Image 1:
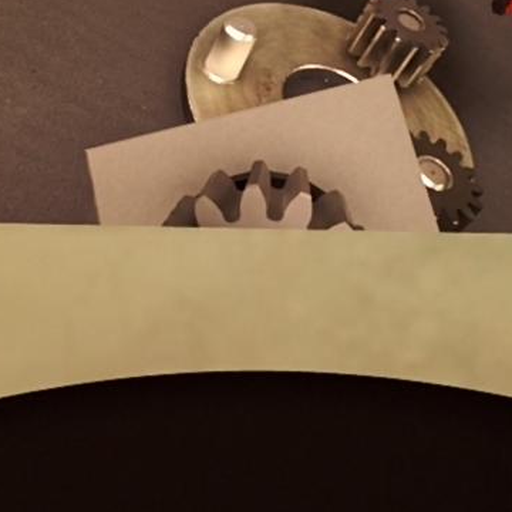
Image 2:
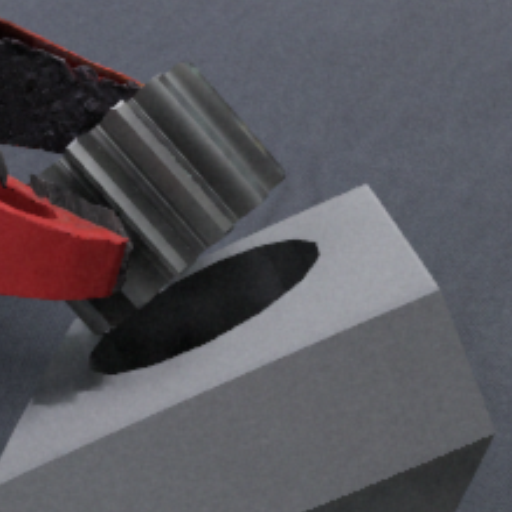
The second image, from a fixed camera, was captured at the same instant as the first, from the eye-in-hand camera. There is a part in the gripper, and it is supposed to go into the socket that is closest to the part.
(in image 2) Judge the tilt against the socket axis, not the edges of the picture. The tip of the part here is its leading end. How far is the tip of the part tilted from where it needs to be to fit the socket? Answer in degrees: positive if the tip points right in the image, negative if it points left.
+13.4°

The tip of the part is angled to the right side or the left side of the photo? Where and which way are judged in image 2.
It is angled to the right side.

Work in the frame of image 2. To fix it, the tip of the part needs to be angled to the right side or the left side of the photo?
It needs to be angled to the left side.

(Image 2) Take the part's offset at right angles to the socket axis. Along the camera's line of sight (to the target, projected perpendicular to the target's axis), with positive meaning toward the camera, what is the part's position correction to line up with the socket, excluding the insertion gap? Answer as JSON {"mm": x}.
{"mm": -1.5}

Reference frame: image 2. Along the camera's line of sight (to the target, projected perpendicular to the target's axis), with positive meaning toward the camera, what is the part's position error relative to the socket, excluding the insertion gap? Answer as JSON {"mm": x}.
{"mm": 1.5}

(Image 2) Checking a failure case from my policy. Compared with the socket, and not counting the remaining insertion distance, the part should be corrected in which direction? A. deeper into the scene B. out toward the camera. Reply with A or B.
A

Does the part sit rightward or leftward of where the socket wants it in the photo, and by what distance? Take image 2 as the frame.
Rightward, 2.3 mm

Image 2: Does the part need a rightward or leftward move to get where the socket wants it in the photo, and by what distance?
Leftward, 2.3 mm

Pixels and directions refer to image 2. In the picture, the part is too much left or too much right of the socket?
Too much right

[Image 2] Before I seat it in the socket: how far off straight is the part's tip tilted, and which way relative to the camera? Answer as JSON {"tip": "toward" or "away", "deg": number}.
{"tip": "toward", "deg": 7.5}

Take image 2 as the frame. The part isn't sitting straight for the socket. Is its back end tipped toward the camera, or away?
Away

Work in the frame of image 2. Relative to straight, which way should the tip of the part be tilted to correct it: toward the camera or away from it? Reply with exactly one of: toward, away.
away
